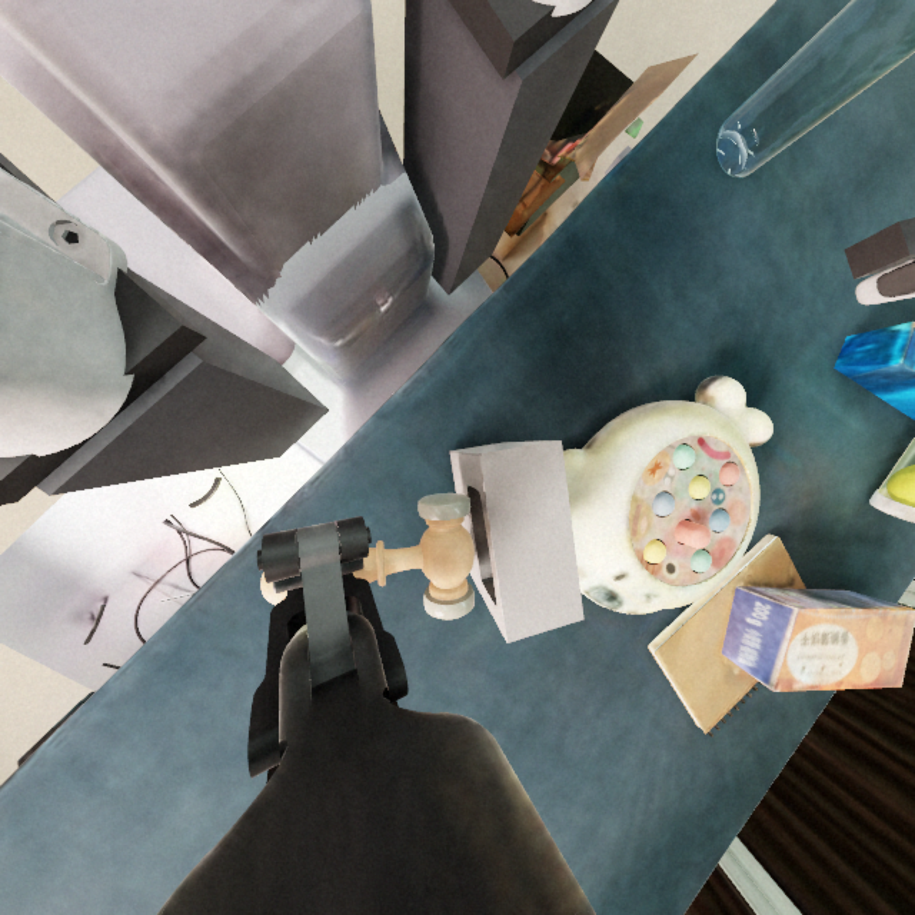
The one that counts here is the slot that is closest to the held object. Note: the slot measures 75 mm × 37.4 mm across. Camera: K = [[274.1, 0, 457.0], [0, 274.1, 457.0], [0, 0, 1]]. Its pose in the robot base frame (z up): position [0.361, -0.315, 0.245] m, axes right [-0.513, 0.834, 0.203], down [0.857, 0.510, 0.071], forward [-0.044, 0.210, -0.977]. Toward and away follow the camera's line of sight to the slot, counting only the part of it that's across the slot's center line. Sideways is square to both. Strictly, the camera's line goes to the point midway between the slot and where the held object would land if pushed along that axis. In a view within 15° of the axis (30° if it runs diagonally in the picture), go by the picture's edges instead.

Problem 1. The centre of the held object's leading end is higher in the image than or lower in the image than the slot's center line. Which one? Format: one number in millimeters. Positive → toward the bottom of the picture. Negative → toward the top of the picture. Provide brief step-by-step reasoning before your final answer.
Leading end at (472, 547), slot at (480, 541)
Gap along the axis ≈ 5.9 mm
Pushed straight in, it lands at (481, 545)
Its miss has a component of 4.4 px toward the bottom of the picture
Scale that way ≈ 1.56 px/mm
Offset = 4.4 / 1.56 = 2.8 mm
Answer: 2.8

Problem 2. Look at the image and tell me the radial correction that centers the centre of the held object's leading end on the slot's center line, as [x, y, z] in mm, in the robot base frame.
[-2.5, -2.1, 0.4]

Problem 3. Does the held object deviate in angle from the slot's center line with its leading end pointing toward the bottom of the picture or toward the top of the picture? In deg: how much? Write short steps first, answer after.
Leading end at (472, 547)
50 mm back along its center line: (397, 560)
If it were straight, that would be at (397, 565)
The difference has a component of 5.3 px toward the top of the picture
At about 1.67 px/mm, that's 5.3 / 1.67 = 3.2 mm
Its rear end leans asin(3.2 / 50) = 4° that way, so its leading end points toward the bottom of the picture
Answer: 4° down

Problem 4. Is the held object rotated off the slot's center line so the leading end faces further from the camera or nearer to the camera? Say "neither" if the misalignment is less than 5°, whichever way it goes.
Further

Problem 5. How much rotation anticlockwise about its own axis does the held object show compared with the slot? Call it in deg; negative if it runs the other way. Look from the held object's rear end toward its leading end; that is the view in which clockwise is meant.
-1

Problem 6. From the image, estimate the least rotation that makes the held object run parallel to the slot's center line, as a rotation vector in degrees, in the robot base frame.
[3, 3, 6]

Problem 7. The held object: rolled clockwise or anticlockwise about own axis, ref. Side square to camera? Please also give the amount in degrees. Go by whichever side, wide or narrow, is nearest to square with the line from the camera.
23° clockwise

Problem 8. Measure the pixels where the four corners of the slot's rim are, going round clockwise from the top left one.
(466, 483), (480, 491), (498, 610), (481, 581)

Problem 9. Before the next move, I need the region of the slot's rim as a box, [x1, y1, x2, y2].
[466, 483, 498, 610]
